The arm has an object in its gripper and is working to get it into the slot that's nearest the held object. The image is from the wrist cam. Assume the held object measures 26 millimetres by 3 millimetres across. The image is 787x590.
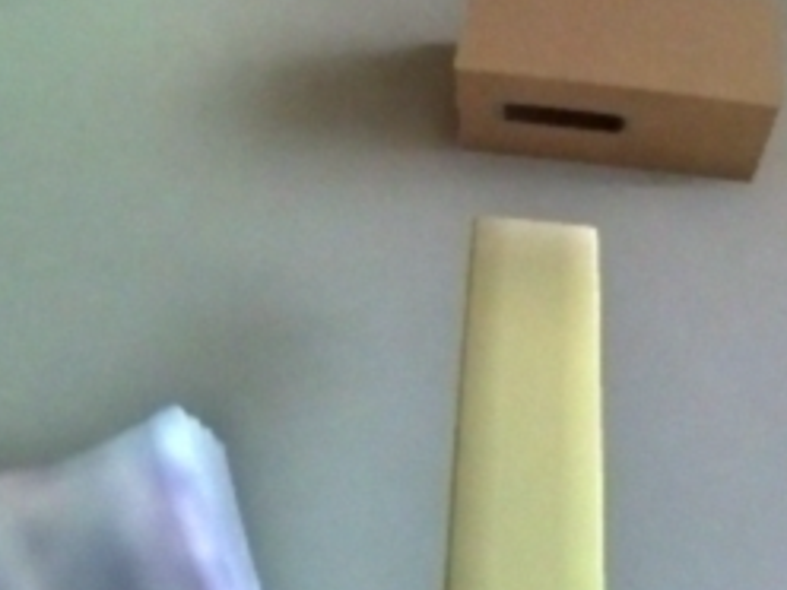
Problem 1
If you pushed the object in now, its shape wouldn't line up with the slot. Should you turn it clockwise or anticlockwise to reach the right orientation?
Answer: Turn it anticlockwise.

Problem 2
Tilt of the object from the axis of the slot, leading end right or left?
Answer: Left

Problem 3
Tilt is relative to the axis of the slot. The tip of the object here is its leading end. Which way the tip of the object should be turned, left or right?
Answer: It should be turned to the right.

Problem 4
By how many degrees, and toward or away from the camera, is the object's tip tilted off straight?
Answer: 11 degrees, away from the camera.

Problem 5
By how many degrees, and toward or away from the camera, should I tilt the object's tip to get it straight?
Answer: 11 degrees, toward the camera.

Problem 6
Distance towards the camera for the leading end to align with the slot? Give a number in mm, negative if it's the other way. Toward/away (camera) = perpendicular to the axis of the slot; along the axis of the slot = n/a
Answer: -10

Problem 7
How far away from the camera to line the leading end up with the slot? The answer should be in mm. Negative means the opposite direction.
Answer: 10
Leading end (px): [534, 225]
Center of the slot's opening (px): [561, 117]
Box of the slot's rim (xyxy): [498, 102, 626, 133]
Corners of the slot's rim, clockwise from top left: [498, 102], [626, 116], [623, 133], [499, 120]
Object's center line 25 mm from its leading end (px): [531, 323]
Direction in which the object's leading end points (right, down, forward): [0.00, -0.80, 0.60]
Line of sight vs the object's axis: 48 degrees
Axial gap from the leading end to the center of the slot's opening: 36 mm
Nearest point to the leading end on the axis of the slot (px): [543, 250]
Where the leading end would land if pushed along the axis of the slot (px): [554, 90]
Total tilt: 12 degrees
